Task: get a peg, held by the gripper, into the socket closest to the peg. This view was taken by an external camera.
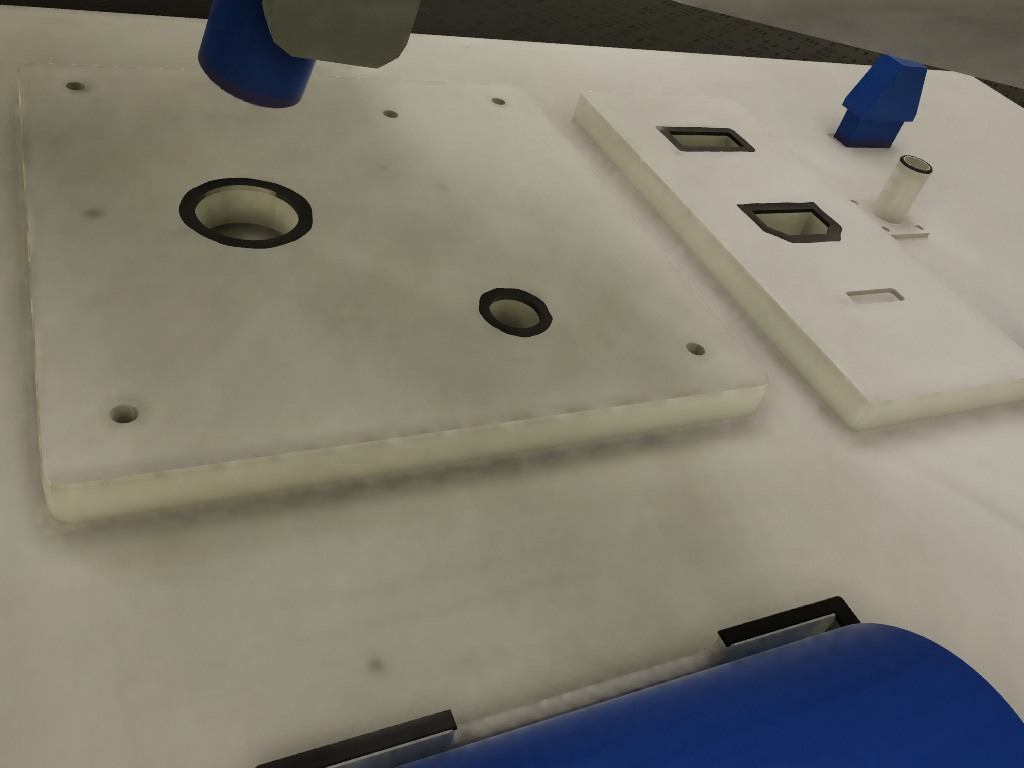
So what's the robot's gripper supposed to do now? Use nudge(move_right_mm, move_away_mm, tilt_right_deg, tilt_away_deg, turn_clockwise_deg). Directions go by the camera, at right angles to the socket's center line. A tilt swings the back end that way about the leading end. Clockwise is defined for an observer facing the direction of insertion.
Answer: nudge(0.1, 0.0, -14, 6, 0)
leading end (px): (250, 76)
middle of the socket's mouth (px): (247, 211)
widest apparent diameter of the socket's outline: 104 px
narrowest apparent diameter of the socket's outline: 54 px
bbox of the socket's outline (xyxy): [194, 184, 298, 240]
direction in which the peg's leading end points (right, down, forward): [-0.47, 0.63, 0.62]
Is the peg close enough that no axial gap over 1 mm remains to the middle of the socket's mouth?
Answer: no
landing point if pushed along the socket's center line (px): (246, 211)
